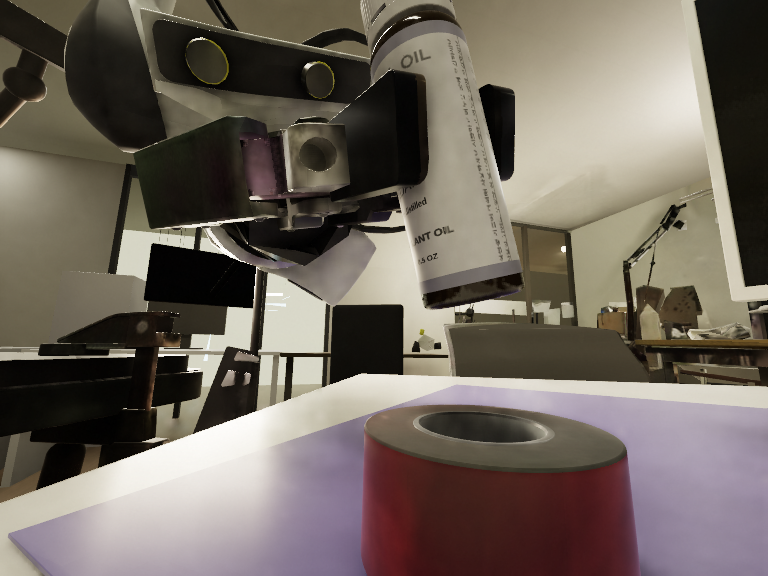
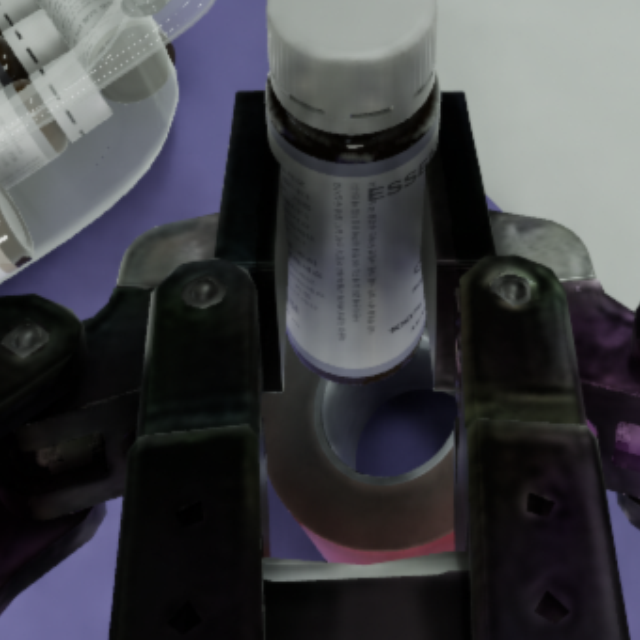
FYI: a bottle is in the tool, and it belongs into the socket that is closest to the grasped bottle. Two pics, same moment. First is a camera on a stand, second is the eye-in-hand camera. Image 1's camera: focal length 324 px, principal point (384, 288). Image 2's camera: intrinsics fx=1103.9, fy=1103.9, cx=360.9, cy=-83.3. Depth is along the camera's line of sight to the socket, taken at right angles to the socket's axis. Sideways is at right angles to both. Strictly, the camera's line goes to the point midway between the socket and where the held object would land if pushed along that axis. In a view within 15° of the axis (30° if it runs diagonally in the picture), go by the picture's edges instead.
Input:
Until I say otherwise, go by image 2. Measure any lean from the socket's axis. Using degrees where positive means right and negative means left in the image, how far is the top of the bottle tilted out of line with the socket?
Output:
13.4°
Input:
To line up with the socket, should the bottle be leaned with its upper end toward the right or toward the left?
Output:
Its upper end should be leaned toward the left.
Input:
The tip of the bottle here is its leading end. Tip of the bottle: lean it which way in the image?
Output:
Right
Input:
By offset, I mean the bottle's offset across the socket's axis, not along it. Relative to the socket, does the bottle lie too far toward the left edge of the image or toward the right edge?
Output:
It lies too far toward the right edge.
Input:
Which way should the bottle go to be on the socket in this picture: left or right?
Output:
left
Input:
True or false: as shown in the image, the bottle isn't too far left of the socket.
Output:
True
